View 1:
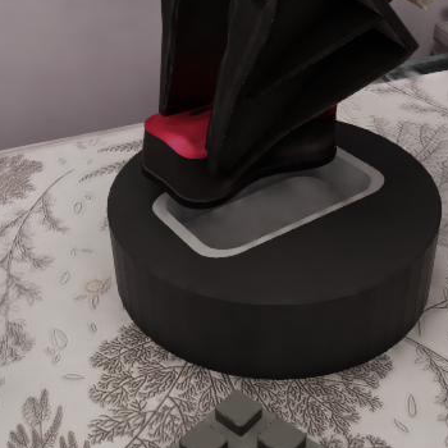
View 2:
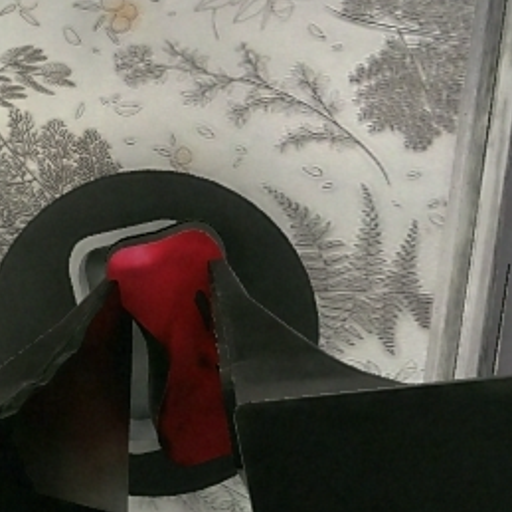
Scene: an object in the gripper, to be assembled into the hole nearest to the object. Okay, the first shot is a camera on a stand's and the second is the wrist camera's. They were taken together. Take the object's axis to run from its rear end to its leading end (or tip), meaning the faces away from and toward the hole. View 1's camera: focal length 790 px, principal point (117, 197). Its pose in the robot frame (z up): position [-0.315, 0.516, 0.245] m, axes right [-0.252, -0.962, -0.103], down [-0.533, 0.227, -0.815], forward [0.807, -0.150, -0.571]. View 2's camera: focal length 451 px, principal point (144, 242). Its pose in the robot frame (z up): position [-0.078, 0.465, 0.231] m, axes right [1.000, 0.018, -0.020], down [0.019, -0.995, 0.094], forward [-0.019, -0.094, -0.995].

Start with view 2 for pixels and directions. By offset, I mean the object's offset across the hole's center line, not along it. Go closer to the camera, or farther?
Farther.

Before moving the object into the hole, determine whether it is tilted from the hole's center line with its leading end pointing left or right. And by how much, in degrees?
1 degree right

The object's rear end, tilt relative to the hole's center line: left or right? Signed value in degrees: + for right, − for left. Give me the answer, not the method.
-1

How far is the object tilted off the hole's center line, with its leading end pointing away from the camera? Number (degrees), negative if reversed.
-5

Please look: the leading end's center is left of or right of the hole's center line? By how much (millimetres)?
12.8 mm right

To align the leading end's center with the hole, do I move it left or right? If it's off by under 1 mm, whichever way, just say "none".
Left

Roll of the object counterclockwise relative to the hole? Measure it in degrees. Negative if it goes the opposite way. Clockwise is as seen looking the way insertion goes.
+3

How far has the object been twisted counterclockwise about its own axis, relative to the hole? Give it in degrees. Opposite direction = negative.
+3
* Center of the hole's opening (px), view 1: (267, 191)
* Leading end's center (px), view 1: (238, 162)
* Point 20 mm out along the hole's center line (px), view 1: (268, 148)
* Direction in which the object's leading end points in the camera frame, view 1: [0.01, 0.83, 0.56]
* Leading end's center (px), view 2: (184, 328)
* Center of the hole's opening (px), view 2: (150, 339)
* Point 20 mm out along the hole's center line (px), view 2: (150, 357)
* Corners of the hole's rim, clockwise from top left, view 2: (71, 253), (184, 227), (228, 422), (118, 446)
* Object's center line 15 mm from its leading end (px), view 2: (187, 345)
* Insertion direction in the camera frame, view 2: [0.02, -0.09, 1.00]
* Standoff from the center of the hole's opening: 8.6 mm
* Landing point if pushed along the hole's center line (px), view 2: (183, 321)
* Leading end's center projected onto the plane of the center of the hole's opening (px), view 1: (239, 180)
